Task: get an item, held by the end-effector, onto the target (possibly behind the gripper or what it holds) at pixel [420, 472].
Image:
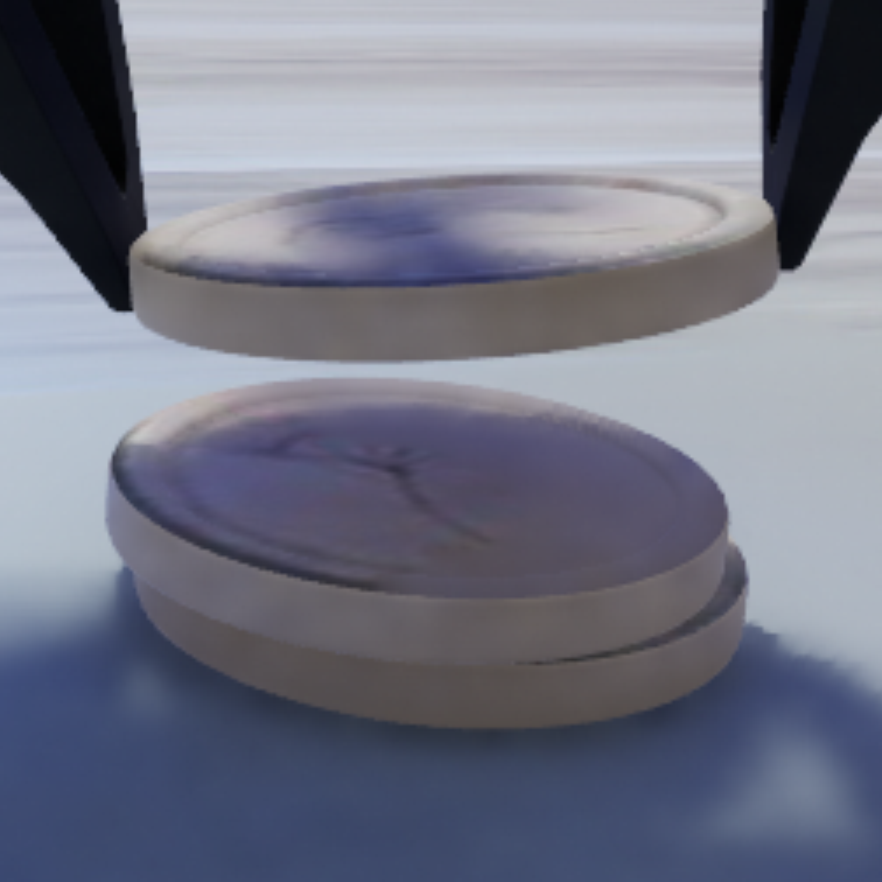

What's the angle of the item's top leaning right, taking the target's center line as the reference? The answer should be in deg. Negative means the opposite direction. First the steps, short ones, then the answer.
Lower end at (455, 292)
10 mm back along its center line: (450, 211)
If it were straight, that would be at (462, 213)
The difference has a component of 11.6 px left
At about 8.19 px/mm, that's 11.6 / 8.19 = 1.4 mm
Its top leans asin(1.4 / 10) = 8° that way, so its lower end points right
=> -8

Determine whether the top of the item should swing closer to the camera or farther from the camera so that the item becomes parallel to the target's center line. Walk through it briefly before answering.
If it were straight, the item would be seen about 74° from end-on
It's seen about 79° from end-on
Its top leans 79 - 74 = 5° farther from the camera, so its lower end points closer to the camera
=> Closer

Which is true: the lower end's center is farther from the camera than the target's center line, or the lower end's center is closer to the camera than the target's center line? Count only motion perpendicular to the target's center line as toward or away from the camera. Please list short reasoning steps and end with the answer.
Lower end at (455, 292), target at (420, 472)
Gap along the axis ≈ 25.4 mm
Pushed straight on, it lands at (438, 486)
Its miss has a component of 12.3 px closer to the camera
Scale that way ≈ 2.74 px/mm
Offset = 12.3 / 2.74 = 4.5 mm
=> Closer
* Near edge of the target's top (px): (408, 593)
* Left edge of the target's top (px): (111, 444)
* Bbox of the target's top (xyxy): [111, 374, 729, 595]
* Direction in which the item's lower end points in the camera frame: [0.06, 0.98, 0.18]
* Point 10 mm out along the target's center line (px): (426, 397)
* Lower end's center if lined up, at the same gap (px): (436, 280)
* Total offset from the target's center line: 5.1 mm
